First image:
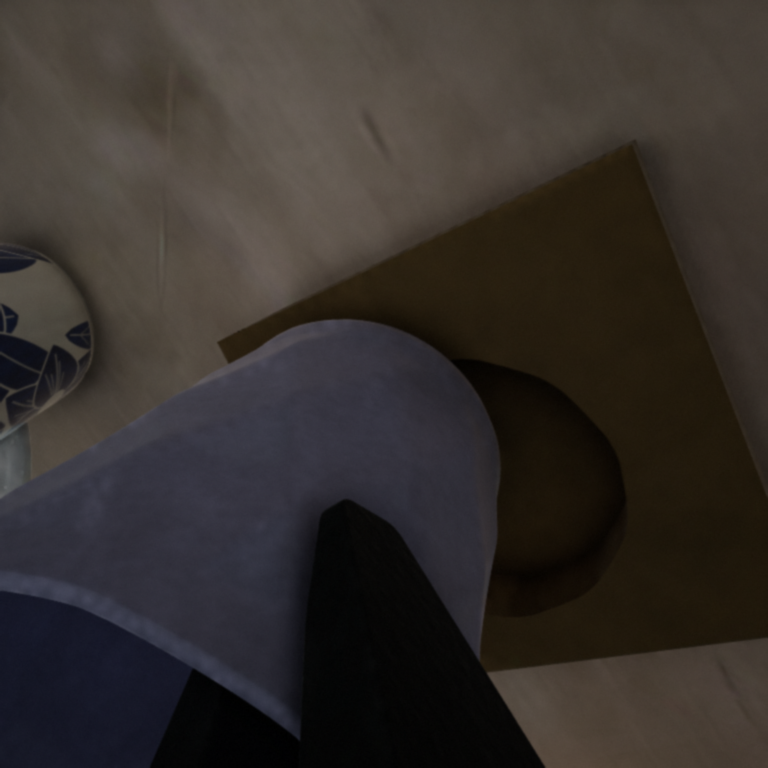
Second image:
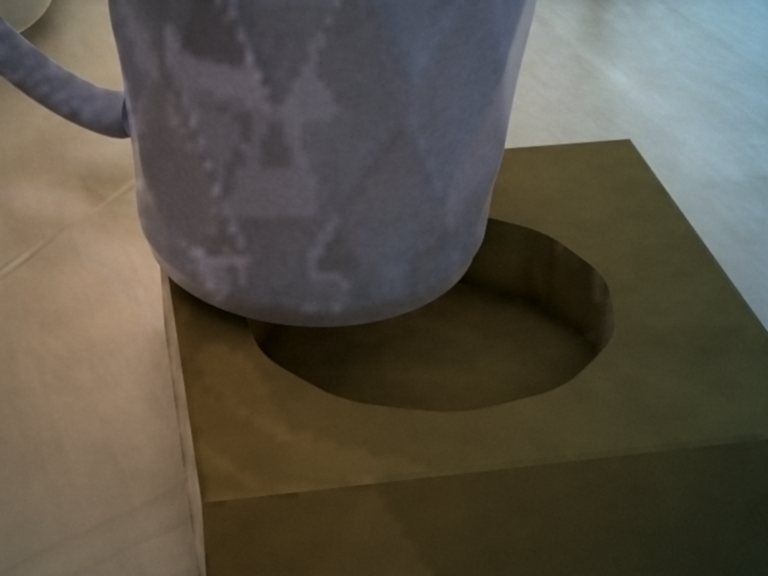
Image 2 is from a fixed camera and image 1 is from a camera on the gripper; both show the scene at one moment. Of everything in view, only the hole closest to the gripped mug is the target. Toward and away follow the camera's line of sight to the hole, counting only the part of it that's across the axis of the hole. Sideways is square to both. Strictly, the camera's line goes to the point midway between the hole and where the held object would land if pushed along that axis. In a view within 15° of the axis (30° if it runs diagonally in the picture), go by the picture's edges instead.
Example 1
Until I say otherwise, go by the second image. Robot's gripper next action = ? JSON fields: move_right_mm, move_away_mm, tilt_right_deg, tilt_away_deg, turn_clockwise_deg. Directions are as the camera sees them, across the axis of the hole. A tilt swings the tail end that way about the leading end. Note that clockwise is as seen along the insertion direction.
{"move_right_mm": 23.6, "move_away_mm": -19.3, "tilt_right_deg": -3, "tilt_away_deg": 4, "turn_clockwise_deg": 0}
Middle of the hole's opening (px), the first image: [474, 496]
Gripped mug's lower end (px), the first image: [362, 446]
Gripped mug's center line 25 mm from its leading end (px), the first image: [326, 502]
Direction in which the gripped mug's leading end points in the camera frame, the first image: [0.28, -0.41, 0.87]
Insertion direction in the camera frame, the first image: [0.35, -0.35, 0.87]
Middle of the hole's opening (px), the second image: [429, 300]
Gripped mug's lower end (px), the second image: [312, 225]
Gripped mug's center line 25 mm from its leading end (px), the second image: [317, 120]
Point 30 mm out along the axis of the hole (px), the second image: [433, 165]
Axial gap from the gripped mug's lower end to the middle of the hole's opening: 5.7 mm
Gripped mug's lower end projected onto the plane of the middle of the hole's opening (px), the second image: [312, 249]
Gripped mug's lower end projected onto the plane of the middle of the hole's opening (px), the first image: [370, 437]
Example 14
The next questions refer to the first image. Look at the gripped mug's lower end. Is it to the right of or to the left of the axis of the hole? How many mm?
30.4 mm left
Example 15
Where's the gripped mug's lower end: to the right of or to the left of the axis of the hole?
Left
